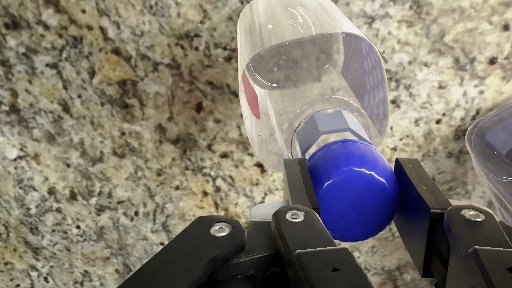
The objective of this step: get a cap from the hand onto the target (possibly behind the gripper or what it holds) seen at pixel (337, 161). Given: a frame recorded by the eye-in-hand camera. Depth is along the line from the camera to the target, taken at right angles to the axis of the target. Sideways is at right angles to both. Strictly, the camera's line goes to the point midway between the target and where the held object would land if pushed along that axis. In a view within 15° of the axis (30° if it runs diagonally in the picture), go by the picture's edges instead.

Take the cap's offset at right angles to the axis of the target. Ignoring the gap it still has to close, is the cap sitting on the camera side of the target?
No
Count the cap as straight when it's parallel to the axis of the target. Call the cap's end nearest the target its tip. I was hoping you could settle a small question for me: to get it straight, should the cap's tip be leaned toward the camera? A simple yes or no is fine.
Yes
